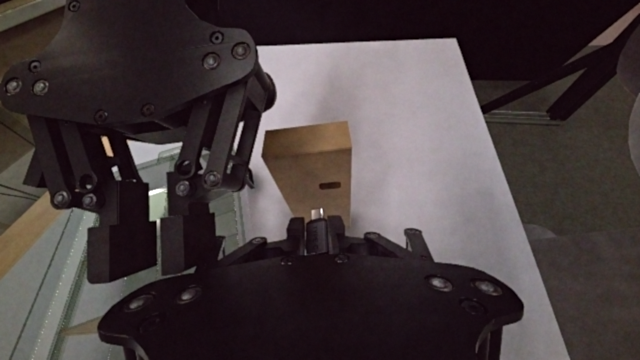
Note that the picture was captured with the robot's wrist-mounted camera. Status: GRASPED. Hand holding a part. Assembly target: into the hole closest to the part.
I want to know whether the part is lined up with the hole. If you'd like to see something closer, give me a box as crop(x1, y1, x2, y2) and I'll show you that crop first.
crop(260, 140, 390, 270)
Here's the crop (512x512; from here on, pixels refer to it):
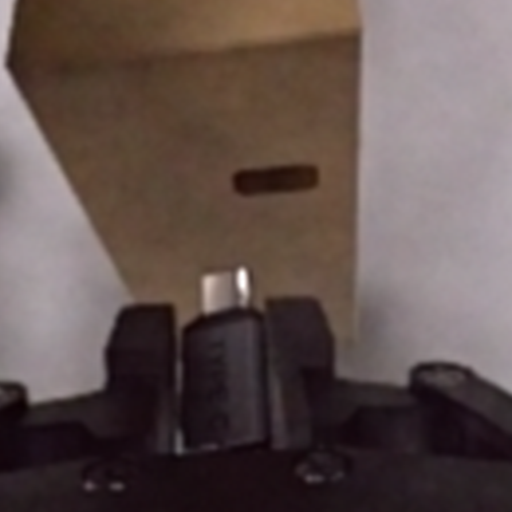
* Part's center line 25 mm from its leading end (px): (231, 443)

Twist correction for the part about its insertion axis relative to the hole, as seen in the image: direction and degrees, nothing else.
clockwise 19°

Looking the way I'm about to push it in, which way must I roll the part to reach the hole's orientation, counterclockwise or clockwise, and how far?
Clockwise, 19°.
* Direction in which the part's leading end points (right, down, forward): [-0.04, -0.83, 0.56]

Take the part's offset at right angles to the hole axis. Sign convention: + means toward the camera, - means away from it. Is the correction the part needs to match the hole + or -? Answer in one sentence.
The correction is -.
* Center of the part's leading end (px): (224, 273)
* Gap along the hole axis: 18.3 mm
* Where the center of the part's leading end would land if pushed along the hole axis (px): (221, 171)

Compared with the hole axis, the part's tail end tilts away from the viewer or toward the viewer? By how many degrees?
0 deg

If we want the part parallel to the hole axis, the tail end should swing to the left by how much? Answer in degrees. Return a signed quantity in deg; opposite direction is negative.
0
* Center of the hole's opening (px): (275, 180)
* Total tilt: 0 deg
